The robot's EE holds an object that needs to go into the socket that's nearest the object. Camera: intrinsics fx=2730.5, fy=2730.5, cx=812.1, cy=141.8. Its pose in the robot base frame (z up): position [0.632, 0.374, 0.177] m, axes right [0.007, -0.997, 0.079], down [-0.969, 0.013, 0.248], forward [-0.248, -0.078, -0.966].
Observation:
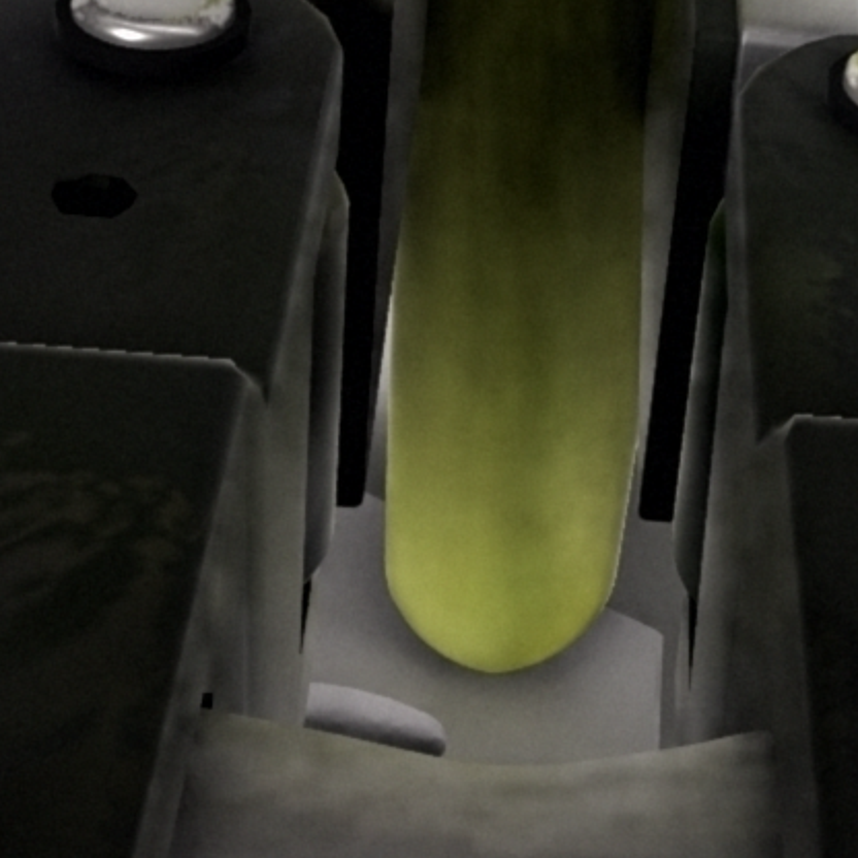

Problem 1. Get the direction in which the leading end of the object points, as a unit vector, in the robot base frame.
[-0.95, 0.09, -0.29]
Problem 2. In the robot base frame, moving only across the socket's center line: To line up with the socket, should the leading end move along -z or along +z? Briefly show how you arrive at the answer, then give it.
Move right ≈ -10.2 mm, along [-0.09, -1.00, -0.04]
Move farther from the camera ≈ -7.9 mm, along [0.28, 0.01, -0.96]
z: -10.2 × -0.04 + -7.9 × -0.96 = 8.0 mm
So: +z
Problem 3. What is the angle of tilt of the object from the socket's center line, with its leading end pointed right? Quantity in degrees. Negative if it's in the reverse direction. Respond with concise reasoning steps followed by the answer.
Leading end at (495, 633)
30 mm back along its center line: (531, 190)
If it were straight, that would be at (535, 186)
The difference has a component of 4.2 px left
At about 19.53 px/mm, that's 4.2 / 19.53 = 0.2 mm
Its tail end leans asin(0.2 / 30) = 0° that way
So: 0
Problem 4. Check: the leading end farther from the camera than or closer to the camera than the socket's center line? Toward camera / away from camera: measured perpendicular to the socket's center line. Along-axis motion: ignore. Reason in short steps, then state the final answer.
Leading end at (495, 633), socket at (302, 734)
Gap along the axis ≈ 0.9 mm
Pushed straight in, it lands at (494, 645)
Its miss has a component of 96.6 px farther from the camera
Scale that way ≈ 12.28 px/mm
Offset = 96.6 / 12.28 = 7.9 mm
So: farther
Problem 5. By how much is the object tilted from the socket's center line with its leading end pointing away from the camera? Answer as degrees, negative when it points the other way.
1
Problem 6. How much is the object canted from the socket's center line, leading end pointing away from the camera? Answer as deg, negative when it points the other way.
1
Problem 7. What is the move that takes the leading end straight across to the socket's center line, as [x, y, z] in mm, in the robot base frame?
[-1.3, 10.1, 7.9]
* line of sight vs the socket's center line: 47°
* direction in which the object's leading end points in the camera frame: [-0.12, 0.85, 0.51]
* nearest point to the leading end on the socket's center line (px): (303, 722)
